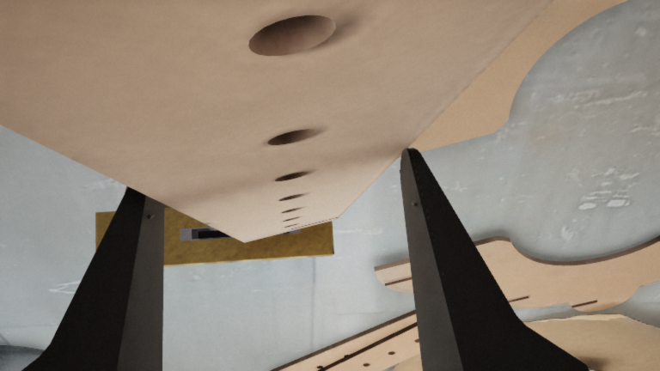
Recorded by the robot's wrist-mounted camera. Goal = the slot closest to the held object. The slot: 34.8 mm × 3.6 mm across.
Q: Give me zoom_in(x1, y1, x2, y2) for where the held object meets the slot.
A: zoom_in(160, 21, 510, 371)
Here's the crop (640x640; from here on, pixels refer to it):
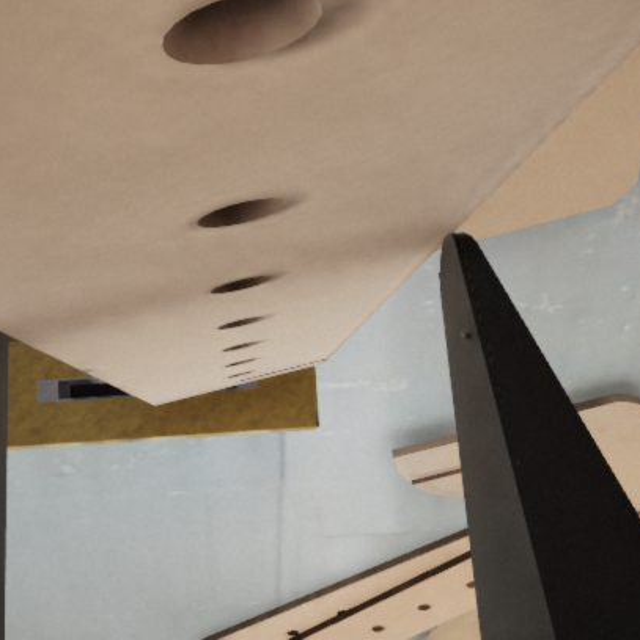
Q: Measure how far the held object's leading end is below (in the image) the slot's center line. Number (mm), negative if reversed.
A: -1.5
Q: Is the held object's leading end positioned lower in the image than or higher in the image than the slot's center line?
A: higher
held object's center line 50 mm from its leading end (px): [237, 353]
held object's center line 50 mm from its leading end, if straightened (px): [229, 351]
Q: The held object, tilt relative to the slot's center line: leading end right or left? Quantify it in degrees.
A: left, 1°
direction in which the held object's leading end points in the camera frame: [-0.07, 0.14, 0.99]
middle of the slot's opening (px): [147, 384]
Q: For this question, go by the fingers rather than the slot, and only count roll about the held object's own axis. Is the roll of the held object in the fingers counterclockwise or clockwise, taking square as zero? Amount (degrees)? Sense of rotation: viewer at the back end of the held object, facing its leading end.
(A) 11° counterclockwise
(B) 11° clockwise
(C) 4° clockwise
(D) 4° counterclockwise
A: A
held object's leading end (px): [238, 377]
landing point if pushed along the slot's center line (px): [238, 377]
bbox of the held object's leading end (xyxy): [151, 348, 324, 405]
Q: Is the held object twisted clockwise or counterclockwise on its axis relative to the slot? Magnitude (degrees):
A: counterclockwise, 11°
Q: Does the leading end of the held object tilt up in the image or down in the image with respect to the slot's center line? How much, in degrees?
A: 0°
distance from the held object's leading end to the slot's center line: 17.8 mm
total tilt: 1°
